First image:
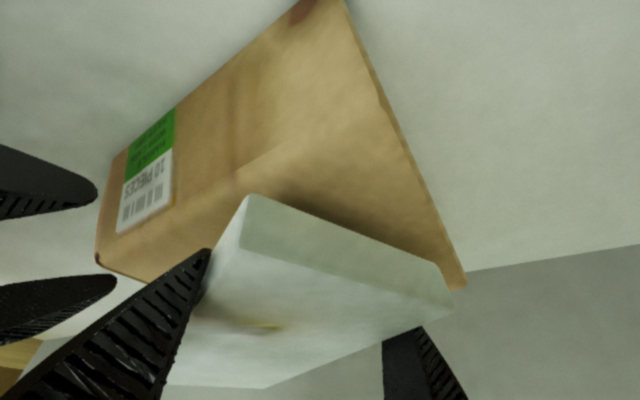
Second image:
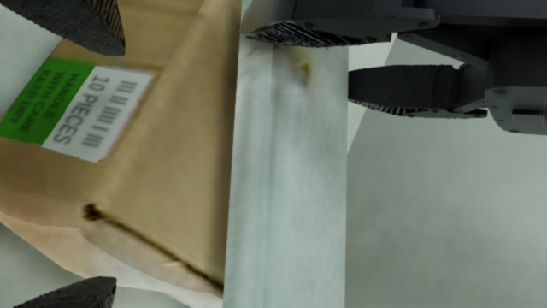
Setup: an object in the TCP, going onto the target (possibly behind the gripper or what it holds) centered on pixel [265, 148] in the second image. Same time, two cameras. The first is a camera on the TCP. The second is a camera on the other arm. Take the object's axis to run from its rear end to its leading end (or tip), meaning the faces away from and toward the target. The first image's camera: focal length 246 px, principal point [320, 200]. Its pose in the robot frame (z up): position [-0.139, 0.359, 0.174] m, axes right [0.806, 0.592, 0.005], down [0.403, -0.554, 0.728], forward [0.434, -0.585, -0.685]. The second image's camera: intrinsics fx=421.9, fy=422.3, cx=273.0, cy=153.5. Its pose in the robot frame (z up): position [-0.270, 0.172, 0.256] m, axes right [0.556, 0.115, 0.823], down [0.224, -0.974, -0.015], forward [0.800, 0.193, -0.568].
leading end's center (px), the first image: [263, 314]
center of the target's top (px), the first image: [295, 279]
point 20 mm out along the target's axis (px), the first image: [293, 310]
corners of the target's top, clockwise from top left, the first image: [95, 267], [379, 112], [466, 289], [269, 331]
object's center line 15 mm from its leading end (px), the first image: [260, 342]
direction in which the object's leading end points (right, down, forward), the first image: [-0.04, -0.71, 0.70]
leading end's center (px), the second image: [280, 156]
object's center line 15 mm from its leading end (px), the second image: [303, 155]
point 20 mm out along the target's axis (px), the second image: [292, 148]
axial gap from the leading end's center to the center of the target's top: 22.5 mm
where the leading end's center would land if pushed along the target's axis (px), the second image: [249, 156]
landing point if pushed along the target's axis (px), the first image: [268, 278]
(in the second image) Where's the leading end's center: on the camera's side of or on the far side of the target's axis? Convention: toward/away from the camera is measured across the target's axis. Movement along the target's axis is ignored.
camera's side
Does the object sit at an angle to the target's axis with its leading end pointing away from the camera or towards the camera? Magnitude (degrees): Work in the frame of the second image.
1° towards
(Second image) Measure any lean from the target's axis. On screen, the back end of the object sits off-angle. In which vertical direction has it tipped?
Up
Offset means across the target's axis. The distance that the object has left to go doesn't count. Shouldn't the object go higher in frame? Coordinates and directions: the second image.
Yes
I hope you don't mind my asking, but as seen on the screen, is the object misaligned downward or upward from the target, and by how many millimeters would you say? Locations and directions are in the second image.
Downward, 4.8 mm
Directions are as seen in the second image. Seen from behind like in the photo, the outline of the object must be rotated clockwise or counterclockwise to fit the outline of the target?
clockwise
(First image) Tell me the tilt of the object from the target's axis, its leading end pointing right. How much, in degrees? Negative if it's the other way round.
-2
